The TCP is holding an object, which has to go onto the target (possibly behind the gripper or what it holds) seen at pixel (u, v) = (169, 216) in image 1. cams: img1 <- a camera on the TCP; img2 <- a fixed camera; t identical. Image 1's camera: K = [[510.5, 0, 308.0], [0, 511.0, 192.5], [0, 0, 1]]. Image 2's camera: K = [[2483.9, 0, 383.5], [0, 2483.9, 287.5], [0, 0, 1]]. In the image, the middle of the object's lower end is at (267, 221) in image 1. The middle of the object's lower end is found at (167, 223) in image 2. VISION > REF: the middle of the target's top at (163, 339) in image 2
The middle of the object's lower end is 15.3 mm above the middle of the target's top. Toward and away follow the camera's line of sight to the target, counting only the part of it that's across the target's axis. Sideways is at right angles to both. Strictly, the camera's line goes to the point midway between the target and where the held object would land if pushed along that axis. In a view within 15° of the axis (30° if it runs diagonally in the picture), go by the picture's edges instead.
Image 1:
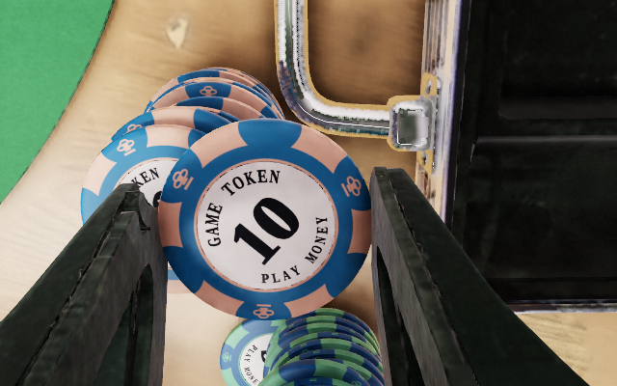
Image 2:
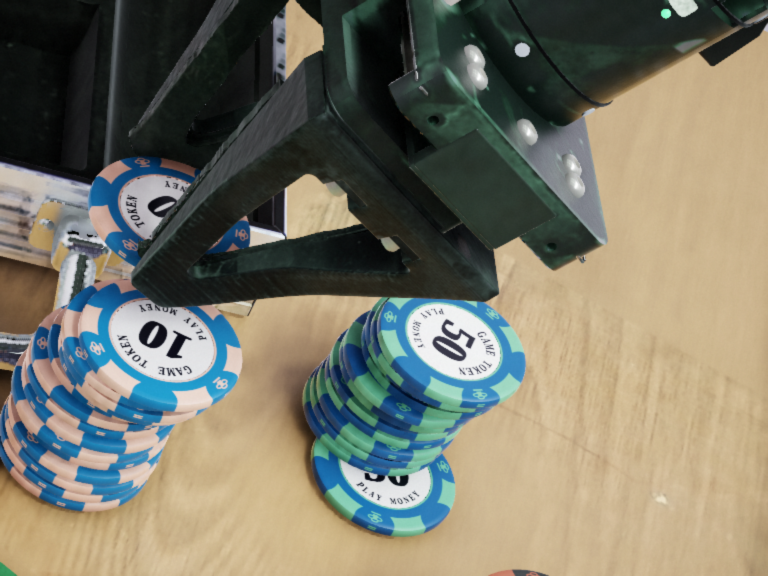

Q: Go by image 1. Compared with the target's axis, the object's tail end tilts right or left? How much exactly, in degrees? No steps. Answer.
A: Right, 2°
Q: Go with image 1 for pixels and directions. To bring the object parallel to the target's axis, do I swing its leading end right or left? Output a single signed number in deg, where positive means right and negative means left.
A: 2
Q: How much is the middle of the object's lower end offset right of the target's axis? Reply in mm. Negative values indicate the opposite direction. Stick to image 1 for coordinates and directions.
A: 18
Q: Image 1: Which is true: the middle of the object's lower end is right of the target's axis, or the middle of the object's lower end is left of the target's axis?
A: Right
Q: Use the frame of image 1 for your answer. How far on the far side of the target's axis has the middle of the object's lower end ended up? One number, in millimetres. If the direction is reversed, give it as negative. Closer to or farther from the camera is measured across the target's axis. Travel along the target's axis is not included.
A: -14
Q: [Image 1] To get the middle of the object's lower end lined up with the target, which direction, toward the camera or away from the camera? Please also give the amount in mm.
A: Away, 14 mm
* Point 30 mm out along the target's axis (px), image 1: (124, 282)
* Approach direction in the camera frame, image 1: [-0.01, -0.32, 0.95]
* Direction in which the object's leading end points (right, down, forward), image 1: [-0.04, -0.32, 0.95]
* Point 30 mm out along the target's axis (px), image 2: (203, 252)
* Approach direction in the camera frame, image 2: [-0.36, 0.67, 0.65]
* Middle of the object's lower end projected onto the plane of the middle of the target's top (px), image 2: (148, 266)
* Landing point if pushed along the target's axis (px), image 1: (272, 195)
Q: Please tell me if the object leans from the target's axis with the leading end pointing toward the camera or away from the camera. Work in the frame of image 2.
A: Toward
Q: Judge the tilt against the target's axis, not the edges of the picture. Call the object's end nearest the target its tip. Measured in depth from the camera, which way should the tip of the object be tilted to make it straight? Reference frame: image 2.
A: Away from the camera
